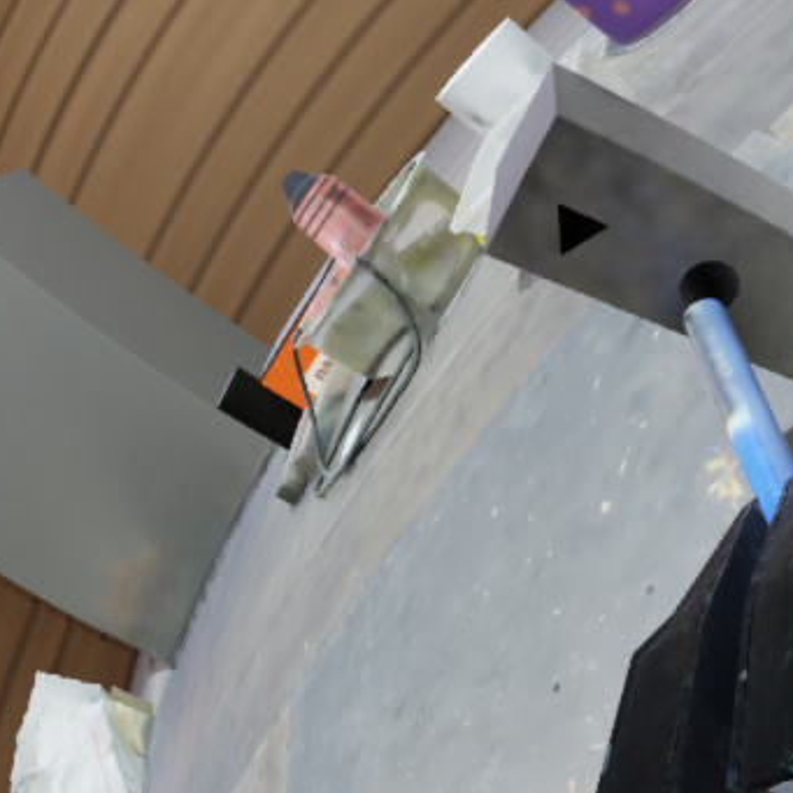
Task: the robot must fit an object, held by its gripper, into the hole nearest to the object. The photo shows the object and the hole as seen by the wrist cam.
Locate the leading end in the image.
(703, 314)
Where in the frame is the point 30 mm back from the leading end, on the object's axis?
(757, 437)
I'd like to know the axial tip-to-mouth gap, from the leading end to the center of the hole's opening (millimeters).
2 mm
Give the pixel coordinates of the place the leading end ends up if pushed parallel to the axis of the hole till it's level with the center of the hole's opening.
(701, 310)
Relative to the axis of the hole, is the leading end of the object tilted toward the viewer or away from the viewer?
Toward
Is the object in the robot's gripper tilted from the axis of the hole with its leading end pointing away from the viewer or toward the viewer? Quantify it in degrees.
Toward, 14°
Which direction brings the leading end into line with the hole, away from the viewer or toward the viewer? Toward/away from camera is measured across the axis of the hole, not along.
Toward
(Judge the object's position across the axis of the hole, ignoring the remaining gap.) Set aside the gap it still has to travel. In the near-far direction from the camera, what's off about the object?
It's too far from the camera.
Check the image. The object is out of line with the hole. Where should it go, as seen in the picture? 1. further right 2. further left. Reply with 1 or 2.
1
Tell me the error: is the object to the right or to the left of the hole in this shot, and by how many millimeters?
To the left, 3 millimeters
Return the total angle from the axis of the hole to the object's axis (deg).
14°
